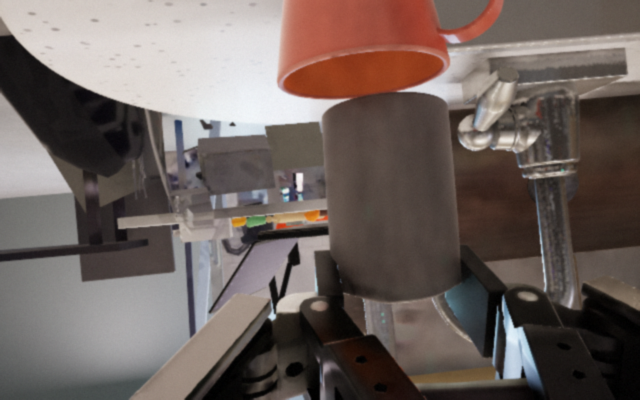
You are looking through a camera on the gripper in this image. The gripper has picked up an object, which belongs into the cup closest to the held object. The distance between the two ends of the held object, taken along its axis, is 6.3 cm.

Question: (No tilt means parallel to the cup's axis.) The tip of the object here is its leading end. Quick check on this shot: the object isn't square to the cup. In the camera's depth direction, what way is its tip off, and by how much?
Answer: Away from the camera, 6°

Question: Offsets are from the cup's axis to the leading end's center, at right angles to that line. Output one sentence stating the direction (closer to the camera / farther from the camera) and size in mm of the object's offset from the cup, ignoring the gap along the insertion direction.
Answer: The object is 3.2 mm farther from the camera.

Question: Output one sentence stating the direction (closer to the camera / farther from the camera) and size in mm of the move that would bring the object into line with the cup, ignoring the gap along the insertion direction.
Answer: Move it 3.2 mm closer to the camera.
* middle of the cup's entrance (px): (362, 78)
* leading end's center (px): (383, 112)
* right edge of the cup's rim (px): (443, 68)
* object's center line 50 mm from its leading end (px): (395, 258)
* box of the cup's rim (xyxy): [284, 51, 443, 98]
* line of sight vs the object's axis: 73°
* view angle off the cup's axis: 75°
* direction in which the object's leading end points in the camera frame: [-0.06, -0.99, 0.13]

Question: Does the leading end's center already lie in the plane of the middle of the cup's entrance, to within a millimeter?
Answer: no
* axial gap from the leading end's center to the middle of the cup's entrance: 12.0 mm
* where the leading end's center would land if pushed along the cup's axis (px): (380, 78)
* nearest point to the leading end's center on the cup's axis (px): (365, 113)
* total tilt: 6°
